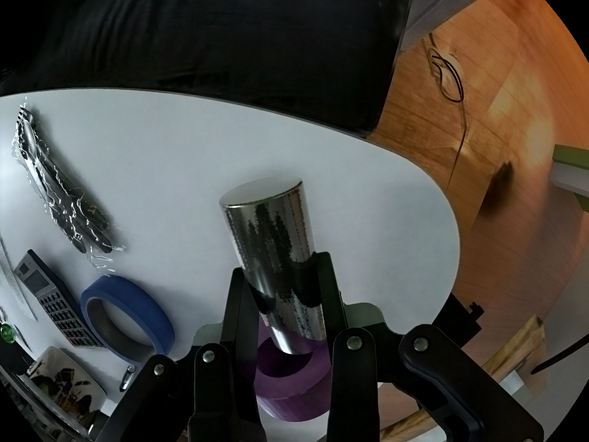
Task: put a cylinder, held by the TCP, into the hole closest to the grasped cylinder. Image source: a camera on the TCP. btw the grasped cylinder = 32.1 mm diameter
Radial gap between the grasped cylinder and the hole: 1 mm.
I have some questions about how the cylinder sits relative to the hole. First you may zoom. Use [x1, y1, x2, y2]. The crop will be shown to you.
[60, 122, 380, 442]
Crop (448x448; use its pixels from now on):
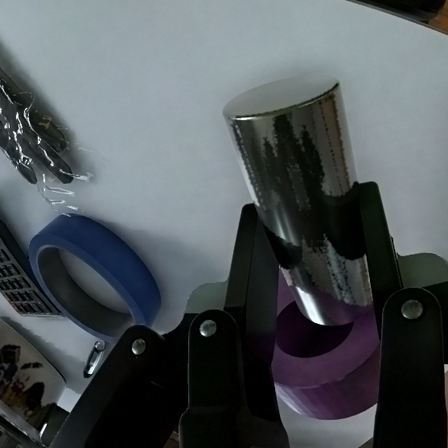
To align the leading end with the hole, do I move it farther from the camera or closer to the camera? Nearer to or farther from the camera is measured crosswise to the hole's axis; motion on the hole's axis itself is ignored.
closer
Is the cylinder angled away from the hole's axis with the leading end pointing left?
yes
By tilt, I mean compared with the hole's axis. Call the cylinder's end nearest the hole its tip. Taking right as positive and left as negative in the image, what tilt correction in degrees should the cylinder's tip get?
3°
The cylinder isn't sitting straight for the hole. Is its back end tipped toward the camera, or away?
Toward
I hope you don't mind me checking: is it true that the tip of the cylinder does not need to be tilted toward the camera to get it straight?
No
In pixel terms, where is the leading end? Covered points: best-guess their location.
(336, 292)
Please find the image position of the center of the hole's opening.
(312, 322)
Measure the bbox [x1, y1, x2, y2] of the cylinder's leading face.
[297, 263, 377, 326]
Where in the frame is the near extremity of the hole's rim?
(325, 353)
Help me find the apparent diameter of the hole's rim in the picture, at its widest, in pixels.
85 px
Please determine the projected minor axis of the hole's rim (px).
61 px
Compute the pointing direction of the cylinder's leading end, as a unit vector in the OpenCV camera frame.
[0.20, 0.89, 0.41]
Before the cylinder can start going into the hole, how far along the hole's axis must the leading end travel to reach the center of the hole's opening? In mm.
7.5 mm
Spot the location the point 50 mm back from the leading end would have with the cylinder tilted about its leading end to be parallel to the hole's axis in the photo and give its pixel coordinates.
(293, 186)
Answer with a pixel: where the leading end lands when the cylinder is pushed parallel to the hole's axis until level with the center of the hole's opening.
(341, 304)
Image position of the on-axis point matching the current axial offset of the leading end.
(306, 311)
